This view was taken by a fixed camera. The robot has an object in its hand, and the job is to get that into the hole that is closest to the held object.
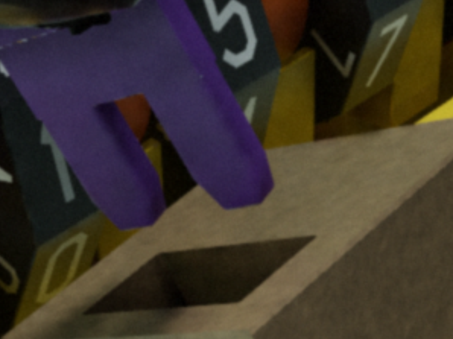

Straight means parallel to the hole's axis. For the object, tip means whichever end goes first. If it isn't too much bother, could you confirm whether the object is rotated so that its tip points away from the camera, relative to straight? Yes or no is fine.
Yes
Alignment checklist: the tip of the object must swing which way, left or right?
left
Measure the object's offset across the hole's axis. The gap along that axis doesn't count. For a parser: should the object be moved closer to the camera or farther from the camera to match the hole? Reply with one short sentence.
It should be moved closer to the camera.
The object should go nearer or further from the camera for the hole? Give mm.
Nearer, 5.3 mm.
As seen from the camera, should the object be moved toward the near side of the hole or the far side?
near
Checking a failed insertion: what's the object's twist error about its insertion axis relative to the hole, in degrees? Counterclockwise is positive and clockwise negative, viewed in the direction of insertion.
9°
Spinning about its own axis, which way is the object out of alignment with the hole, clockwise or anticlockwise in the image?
It's out anticlockwise.
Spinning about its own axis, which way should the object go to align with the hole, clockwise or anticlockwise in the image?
It should go clockwise.
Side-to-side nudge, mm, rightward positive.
-3.5 mm
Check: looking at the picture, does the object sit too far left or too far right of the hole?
Too far right
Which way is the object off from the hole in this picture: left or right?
right
